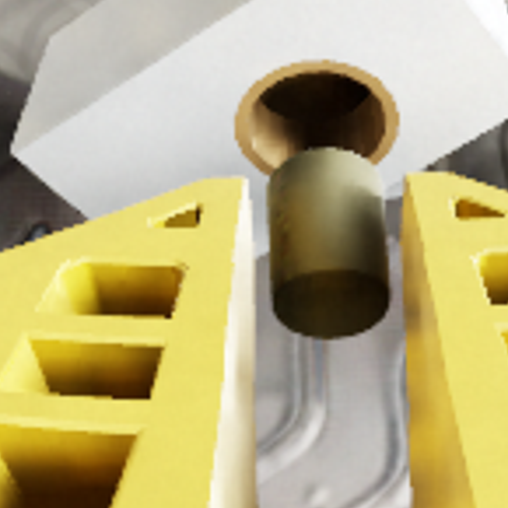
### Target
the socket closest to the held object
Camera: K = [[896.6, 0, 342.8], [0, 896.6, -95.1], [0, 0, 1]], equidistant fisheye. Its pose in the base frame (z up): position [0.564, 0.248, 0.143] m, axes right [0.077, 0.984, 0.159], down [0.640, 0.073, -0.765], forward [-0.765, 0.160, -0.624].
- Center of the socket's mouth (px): (316, 126)
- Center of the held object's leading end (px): (324, 189)
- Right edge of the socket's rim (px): (386, 121)
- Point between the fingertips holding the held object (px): (326, 201)
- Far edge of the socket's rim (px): (320, 177)
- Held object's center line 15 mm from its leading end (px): (330, 285)
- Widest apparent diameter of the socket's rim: 138 px
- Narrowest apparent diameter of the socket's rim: 105 px
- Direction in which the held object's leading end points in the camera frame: [-0.05, -0.43, 0.90]
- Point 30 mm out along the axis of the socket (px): (332, 329)
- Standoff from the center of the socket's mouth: 4.2 mm
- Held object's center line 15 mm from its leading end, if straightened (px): (332, 285)
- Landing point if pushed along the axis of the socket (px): (322, 166)
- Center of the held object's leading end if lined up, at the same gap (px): (318, 150)
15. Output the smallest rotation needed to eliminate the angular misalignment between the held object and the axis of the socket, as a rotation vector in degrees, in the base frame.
[0, 0, 1]
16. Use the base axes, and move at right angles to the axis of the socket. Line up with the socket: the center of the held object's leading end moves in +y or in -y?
-y
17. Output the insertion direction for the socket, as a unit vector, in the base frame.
[-0.97, 0.04, -0.24]
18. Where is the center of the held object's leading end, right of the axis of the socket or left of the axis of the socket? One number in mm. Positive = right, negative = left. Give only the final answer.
0.3
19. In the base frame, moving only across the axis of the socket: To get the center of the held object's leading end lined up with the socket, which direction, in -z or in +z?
+z
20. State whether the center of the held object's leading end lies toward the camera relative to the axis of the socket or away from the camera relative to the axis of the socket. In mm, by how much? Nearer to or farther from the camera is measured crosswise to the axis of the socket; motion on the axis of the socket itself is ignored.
Away, 6.4 mm
